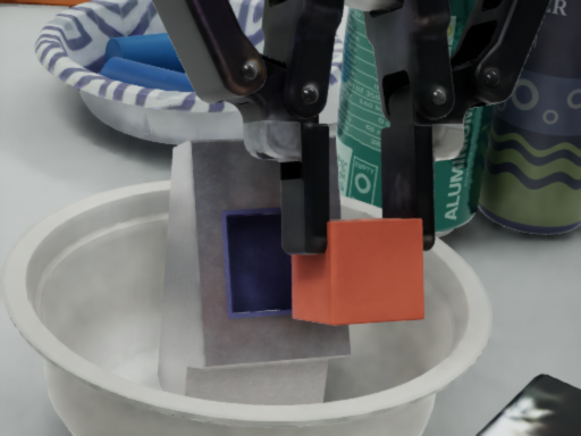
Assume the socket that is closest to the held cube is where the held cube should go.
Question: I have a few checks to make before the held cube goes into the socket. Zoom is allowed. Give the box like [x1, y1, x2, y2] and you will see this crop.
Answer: [130, 70, 470, 410]
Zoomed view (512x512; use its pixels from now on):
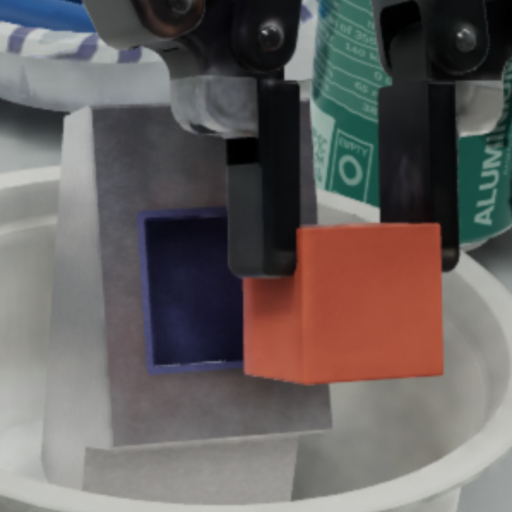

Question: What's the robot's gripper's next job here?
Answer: Tilt the held cube's tail end 6 degrees up in the image and 4 degrees toward the camera, pivoting on its leading end. Shift the held cube 4.0 mm up in the image and 12.6 mm toward the camera. Then push it straight in.

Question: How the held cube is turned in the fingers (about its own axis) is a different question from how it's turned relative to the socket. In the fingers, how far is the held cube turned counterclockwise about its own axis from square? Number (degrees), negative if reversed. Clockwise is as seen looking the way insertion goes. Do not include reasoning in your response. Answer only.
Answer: 1

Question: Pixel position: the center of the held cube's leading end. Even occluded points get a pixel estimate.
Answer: (310, 297)

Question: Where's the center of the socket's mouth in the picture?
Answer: (219, 287)

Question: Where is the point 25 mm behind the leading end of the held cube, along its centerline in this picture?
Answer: (364, 305)

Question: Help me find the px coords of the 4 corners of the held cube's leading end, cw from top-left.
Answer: (241, 226), (374, 222), (376, 366), (243, 374)

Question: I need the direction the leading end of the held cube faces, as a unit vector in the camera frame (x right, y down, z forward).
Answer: [-0.38, -0.03, 0.92]

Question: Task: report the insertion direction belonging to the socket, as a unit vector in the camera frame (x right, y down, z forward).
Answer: [-0.30, 0.06, 0.95]

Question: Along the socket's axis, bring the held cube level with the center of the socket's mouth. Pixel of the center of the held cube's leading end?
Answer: (278, 300)
